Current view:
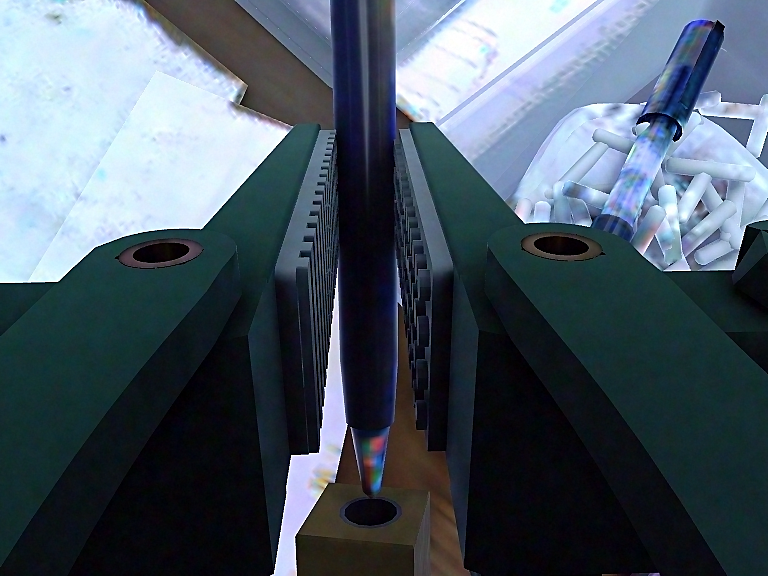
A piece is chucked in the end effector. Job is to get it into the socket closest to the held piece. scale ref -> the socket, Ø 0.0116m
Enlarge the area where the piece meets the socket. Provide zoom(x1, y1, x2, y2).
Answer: zoom(280, 306, 550, 576)
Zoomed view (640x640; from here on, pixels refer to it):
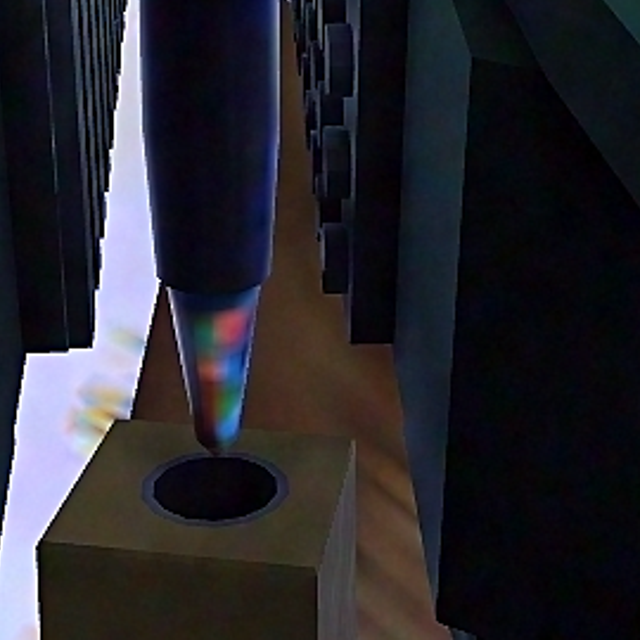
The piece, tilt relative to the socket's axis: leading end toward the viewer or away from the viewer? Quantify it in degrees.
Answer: away, 4°
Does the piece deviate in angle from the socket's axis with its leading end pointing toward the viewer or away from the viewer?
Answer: away
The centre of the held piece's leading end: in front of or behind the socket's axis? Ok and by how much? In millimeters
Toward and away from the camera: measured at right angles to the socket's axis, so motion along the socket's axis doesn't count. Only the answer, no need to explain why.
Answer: behind, 2 mm
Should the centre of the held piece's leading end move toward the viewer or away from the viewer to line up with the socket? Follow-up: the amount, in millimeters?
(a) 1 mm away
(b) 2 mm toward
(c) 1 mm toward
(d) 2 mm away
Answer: b
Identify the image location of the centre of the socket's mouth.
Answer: [214, 487]
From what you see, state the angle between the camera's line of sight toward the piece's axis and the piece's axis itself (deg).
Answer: 58°
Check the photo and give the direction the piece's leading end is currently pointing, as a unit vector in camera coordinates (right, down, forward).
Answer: [0.01, 0.97, 0.24]
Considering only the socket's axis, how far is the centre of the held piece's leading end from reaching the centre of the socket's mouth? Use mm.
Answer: 3 mm
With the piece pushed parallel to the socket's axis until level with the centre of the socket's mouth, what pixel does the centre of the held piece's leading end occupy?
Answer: [217, 477]
